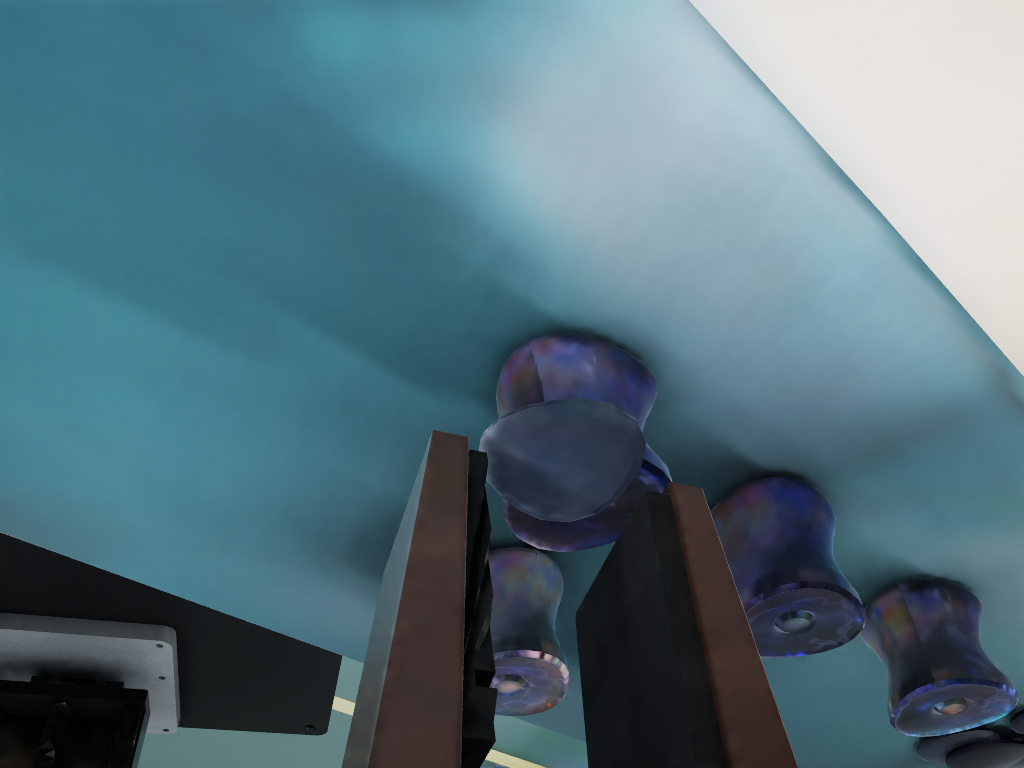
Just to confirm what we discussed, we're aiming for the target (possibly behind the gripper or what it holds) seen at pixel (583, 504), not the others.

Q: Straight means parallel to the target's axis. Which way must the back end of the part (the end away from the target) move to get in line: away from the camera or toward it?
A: Away from the camera

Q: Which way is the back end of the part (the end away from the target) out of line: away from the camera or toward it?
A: Toward it

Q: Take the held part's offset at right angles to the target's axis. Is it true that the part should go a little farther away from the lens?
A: Yes

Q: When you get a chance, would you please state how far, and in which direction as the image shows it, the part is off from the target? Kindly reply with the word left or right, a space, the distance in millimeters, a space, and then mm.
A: left 2.1 mm

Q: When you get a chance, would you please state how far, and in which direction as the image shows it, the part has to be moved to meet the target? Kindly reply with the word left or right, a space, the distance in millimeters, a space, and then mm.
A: right 2.1 mm

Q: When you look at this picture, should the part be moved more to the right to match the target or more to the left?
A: right
